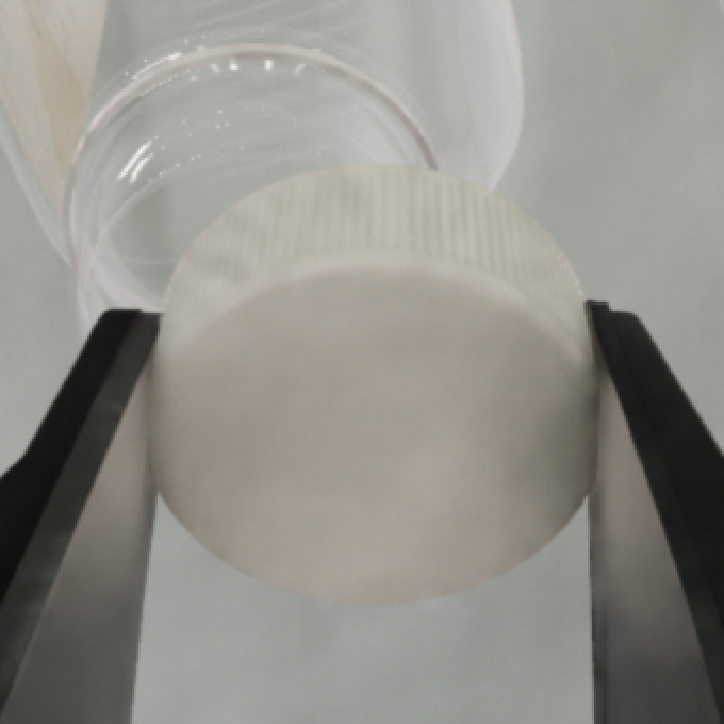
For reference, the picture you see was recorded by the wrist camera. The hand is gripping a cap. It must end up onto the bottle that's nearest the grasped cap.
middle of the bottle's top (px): [260, 306]
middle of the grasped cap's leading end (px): [374, 350]
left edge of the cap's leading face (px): [162, 361]
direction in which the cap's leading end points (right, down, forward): [0.02, -0.38, 0.92]
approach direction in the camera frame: [-0.10, -0.40, 0.91]
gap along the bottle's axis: 5.7 mm
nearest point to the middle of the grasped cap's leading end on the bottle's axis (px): [262, 339]
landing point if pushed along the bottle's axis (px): [368, 317]
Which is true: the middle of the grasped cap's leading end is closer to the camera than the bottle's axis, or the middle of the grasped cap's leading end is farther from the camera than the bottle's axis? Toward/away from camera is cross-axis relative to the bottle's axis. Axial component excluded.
farther
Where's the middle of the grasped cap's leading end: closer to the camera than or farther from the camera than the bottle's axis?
farther
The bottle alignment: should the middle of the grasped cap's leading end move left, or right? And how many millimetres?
left, 10.8 mm
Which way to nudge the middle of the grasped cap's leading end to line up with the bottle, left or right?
left
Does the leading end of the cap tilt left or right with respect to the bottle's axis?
right
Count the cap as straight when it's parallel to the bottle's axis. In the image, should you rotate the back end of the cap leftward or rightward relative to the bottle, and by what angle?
Rightward, 7°
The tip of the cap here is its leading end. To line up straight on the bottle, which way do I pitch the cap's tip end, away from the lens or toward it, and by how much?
Toward the lens, 2°
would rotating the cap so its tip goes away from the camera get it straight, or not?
no
